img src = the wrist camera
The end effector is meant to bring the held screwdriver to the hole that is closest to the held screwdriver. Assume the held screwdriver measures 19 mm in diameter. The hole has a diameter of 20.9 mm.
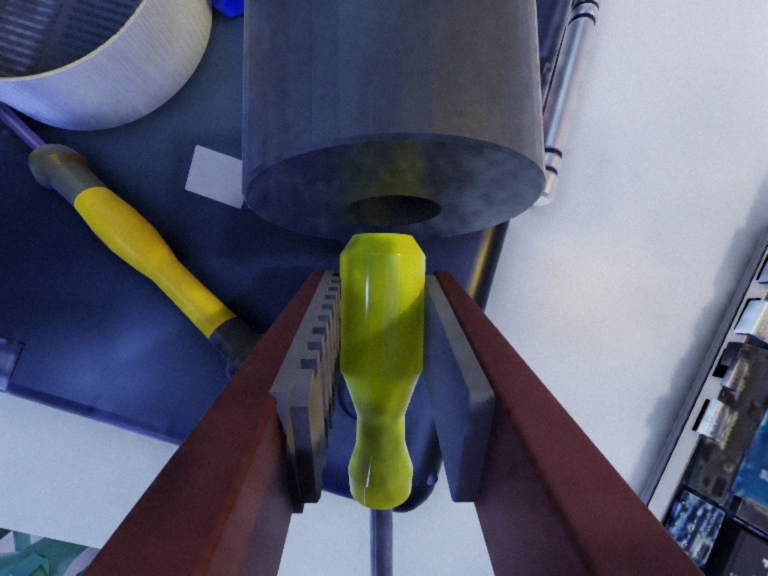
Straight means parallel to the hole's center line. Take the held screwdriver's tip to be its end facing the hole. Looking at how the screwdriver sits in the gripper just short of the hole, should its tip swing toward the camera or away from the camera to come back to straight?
Its tip should swing 7° away from the camera.

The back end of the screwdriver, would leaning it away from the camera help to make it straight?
No

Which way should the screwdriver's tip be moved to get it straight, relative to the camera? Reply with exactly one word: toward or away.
away

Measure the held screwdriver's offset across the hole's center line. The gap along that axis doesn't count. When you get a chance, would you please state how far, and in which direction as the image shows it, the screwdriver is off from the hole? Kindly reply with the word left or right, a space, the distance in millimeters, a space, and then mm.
left 2 mm

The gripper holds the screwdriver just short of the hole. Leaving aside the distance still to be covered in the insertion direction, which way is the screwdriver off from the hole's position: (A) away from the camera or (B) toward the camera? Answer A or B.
A
